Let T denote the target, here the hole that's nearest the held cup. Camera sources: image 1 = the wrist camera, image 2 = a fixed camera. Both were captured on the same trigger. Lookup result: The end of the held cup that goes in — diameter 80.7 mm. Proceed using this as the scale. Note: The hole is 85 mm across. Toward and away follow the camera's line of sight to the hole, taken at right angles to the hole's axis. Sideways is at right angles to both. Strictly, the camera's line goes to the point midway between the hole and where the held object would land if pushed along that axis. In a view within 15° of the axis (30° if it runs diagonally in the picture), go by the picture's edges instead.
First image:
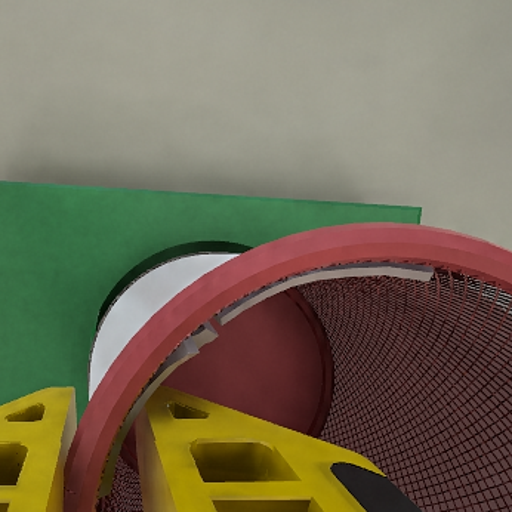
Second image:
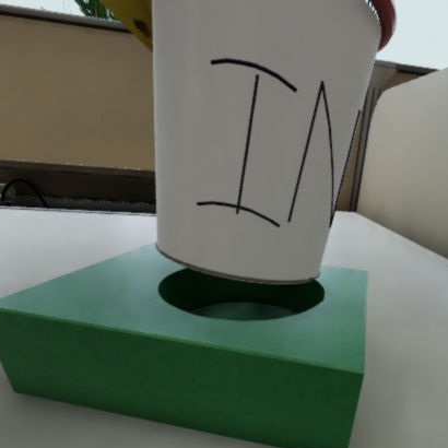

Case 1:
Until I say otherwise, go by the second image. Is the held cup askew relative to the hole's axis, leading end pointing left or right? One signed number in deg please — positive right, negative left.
-7.5

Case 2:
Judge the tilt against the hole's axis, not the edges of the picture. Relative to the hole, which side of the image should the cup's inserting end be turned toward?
Right

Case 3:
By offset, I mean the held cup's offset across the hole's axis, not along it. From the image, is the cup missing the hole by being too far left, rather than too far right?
Yes

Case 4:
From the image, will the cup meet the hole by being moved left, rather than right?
No

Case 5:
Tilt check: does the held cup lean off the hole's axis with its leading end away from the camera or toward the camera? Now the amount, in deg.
toward, 2.3 degrees

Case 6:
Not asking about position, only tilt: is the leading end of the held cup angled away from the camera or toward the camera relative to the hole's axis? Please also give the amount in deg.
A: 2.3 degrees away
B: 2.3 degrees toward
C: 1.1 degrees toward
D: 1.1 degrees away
B

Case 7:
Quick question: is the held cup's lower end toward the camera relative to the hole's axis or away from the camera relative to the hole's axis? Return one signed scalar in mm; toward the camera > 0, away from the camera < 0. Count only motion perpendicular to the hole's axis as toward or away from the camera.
-0.2

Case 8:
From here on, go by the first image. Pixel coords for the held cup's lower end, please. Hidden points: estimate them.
(211, 375)

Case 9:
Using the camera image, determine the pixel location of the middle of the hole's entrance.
(210, 362)

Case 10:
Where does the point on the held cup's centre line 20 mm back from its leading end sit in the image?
(228, 393)

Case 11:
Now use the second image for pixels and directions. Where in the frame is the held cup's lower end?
(241, 259)

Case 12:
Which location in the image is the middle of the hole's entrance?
(244, 285)

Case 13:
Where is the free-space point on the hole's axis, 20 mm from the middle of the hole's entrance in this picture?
(244, 246)

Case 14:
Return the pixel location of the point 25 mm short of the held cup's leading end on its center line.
(248, 206)

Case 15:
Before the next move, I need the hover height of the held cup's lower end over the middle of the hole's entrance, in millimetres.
13.5 mm

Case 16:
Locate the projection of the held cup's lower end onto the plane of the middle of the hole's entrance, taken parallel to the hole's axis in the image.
(242, 285)

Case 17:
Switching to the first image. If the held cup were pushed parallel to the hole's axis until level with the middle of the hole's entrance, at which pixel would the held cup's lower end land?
(206, 362)

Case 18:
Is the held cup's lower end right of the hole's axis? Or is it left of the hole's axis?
left

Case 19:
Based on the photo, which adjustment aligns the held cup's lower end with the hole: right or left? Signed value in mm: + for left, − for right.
-1.4
